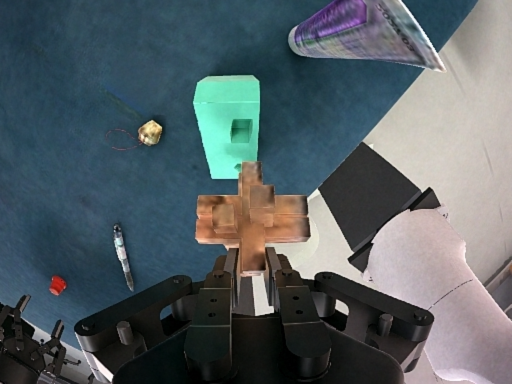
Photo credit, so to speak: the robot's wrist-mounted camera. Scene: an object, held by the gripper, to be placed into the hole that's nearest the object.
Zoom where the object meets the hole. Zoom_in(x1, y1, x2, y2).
zoom_in(150, 50, 410, 310)
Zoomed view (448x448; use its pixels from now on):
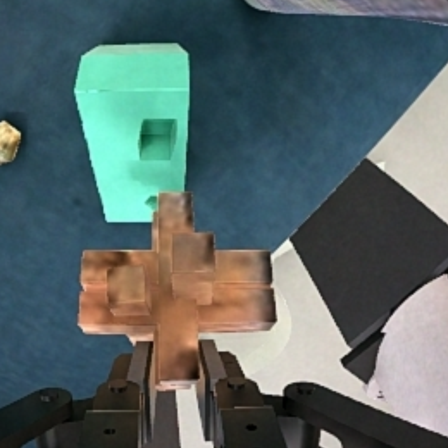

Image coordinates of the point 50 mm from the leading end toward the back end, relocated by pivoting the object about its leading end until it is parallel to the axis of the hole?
(172, 325)

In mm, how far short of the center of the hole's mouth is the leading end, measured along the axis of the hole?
29 mm

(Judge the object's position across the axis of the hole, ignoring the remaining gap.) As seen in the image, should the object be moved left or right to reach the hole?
Left

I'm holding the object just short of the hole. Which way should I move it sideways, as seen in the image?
Left.

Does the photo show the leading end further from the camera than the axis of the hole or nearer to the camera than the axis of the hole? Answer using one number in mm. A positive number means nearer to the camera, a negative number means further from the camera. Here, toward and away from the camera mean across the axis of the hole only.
-10

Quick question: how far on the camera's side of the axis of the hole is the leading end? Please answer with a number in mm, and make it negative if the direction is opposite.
-10

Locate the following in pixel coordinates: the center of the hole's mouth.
(157, 141)

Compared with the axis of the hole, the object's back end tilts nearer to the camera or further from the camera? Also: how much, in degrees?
0°

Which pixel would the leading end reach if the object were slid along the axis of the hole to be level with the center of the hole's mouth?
(171, 154)

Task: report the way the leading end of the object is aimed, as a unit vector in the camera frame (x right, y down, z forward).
[-0.02, -0.90, 0.44]

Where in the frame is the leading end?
(171, 209)

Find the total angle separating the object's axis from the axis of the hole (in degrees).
1°
